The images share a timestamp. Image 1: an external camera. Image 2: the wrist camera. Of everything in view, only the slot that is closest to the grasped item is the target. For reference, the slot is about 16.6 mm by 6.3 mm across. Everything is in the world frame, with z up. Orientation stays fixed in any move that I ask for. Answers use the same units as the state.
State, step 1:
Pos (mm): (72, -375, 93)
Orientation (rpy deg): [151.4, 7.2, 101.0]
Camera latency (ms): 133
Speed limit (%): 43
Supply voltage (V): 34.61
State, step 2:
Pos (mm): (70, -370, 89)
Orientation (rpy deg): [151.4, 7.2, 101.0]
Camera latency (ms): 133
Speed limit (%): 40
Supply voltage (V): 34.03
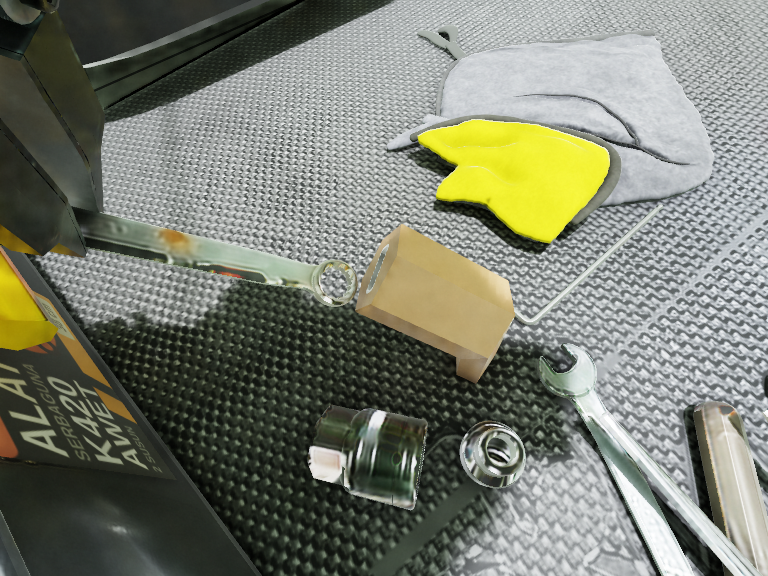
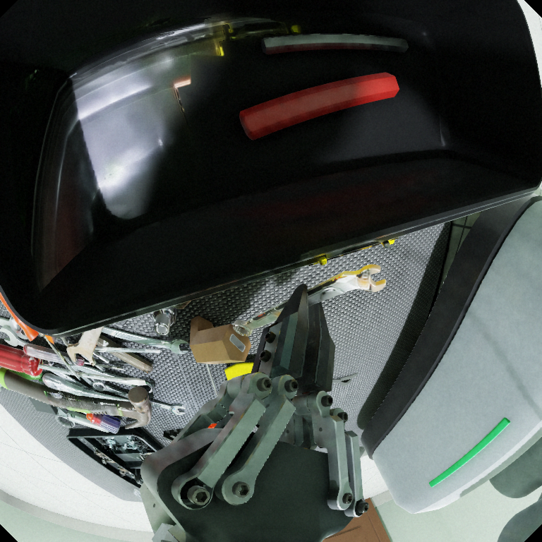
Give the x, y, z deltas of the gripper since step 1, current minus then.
(-2, 5, -4)
